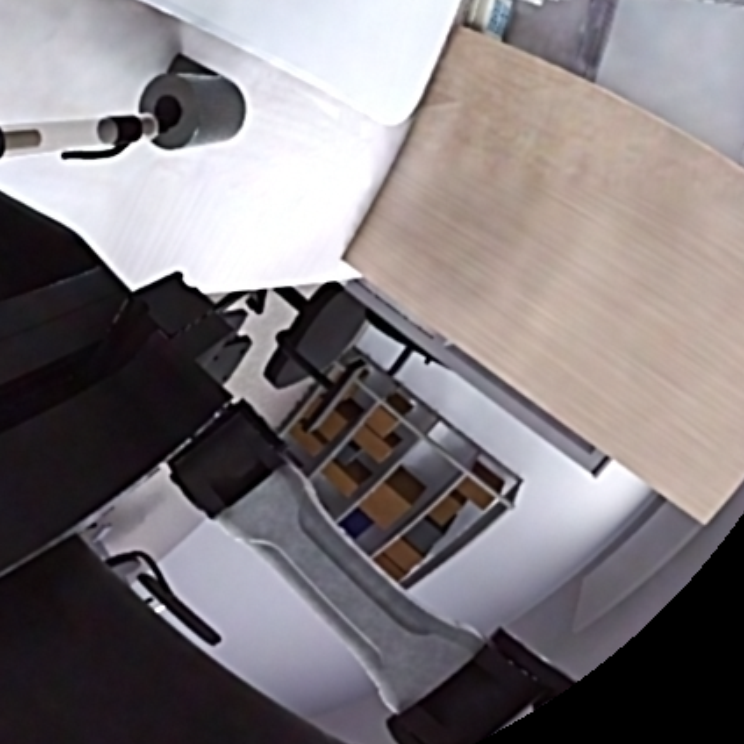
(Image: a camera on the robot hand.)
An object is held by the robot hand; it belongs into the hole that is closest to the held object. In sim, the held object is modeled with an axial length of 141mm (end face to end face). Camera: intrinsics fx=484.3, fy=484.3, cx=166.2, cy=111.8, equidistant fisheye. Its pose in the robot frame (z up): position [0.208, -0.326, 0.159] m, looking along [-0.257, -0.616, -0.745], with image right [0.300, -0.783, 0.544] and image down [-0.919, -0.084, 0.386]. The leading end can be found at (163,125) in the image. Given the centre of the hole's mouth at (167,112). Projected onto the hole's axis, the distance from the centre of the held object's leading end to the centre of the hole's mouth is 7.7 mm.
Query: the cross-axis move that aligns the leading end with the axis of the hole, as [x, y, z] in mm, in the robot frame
[3.5, 1.5, -4.9]
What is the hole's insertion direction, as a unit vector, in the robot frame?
[0.00, -0.96, -0.29]
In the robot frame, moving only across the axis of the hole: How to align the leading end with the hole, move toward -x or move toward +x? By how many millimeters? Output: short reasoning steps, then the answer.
Move toward the bottom of the picture ≈ -5.5 mm, along [-0.89, -0.13, 0.44]
Move away from the viewer ≈ 2.9 mm, along [-0.46, 0.26, -0.85]
x: -5.5 × -0.89 + 2.9 × -0.46 = 3.6 mm
So: +x, 3.6 mm
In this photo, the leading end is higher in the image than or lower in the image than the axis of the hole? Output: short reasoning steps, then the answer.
Leading end at (163,125), hole at (167,112)
Gap along the axis ≈ 7.7 mm
Pushed straight in, it lands at (173,124)
Its miss has a component of 12.6 px toward the bottom of the picture
Scale that way ≈ 2.3 px/mm
Offset = 12.6 / 2.3 = 5.5 mm
So: lower
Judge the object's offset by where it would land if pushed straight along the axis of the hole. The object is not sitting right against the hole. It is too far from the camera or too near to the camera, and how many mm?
Too near to the camera, by 2.9 mm.
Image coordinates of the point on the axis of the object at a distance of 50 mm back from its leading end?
(74,133)
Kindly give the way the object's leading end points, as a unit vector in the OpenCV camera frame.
[0.60, -0.04, 0.80]
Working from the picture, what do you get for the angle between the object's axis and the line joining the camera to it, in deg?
38°
